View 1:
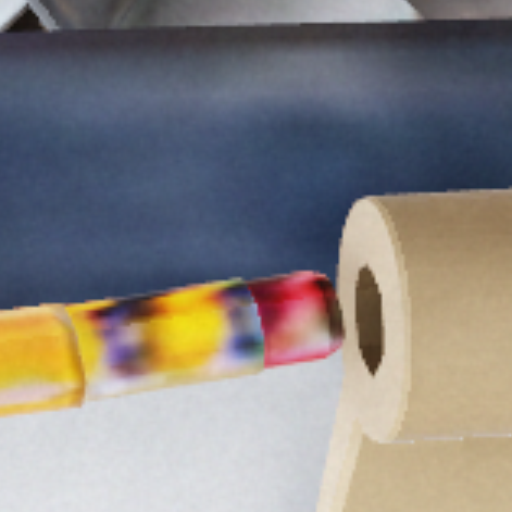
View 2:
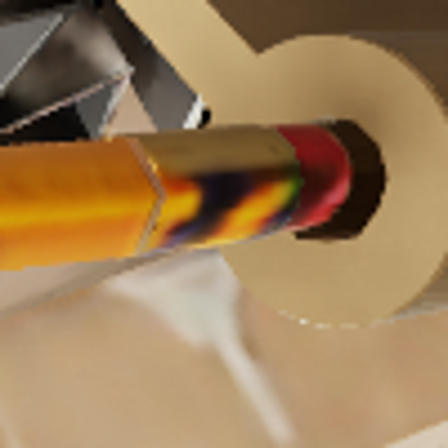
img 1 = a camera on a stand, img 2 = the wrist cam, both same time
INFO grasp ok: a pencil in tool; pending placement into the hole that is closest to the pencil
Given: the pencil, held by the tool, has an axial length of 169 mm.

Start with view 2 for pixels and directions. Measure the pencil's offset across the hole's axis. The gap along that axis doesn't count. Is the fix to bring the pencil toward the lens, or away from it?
Away from the lens, 0.8 mm.

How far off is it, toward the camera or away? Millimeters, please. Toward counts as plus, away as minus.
+0.8 mm

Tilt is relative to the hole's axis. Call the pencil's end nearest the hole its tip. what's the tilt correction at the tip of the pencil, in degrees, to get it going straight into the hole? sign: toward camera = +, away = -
-5°
